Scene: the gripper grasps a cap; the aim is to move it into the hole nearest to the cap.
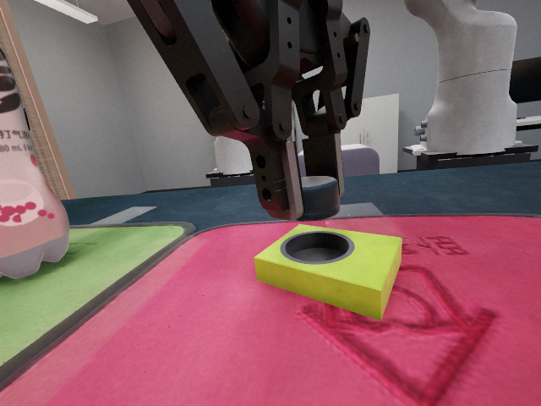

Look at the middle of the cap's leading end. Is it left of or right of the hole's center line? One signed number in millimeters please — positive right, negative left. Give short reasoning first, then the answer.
Leading end at (311, 211), hole at (316, 245)
Gap along the axis ≈ 18.5 mm
Pushed straight in, it lands at (313, 241)
Its miss has a component of 2.4 px left
Scale that way ≈ 1.75 px/mm
Offset = 2.4 / 1.75 = 1.4 mm
Answer: -1.4
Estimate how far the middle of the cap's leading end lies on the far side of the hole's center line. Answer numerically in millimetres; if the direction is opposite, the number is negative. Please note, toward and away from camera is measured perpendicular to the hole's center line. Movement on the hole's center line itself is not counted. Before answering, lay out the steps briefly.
Leading end at (311, 211), hole at (316, 245)
Gap along the axis ≈ 18.5 mm
Pushed straight in, it lands at (313, 241)
Its miss has a component of 4.3 px away from the camera
Scale that way ≈ 0.77 px/mm
Offset = 4.3 / 0.77 = 5.6 mm
Answer: 5.6
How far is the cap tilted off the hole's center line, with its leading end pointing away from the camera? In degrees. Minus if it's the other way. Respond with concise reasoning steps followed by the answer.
If it were straight, the cap would be seen about 72° from end-on
It's seen about 71° from end-on
Its top leans 72 - 71 = 1° toward the camera, so its leading end points away from the camera
Answer: 1
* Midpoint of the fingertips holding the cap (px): (306, 195)
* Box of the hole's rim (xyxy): [285, 232, 349, 261]
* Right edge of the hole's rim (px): (348, 243)
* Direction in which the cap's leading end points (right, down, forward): [0.13, 0.95, 0.27]
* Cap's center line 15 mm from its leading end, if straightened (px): (309, 185)
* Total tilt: 1°
